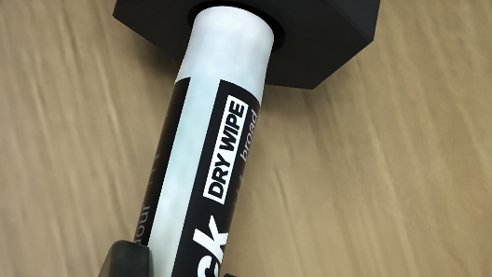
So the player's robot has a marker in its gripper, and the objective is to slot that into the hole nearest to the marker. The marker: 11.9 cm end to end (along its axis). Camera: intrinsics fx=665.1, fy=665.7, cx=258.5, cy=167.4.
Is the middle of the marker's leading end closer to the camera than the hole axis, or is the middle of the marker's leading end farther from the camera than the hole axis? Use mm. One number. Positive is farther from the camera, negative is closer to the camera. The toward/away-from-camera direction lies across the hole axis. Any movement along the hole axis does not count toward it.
-6.4
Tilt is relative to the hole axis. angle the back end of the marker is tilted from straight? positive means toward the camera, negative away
+3°
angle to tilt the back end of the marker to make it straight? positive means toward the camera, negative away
-3°
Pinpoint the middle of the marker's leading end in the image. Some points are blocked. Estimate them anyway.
[234, 29]
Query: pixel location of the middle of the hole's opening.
[236, 29]
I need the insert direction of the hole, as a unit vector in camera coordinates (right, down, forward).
[0.21, -0.93, 0.31]
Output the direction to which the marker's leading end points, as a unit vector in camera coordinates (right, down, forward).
[0.20, -0.91, 0.37]
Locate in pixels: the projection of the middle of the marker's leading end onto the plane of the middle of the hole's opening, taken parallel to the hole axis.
[238, 15]
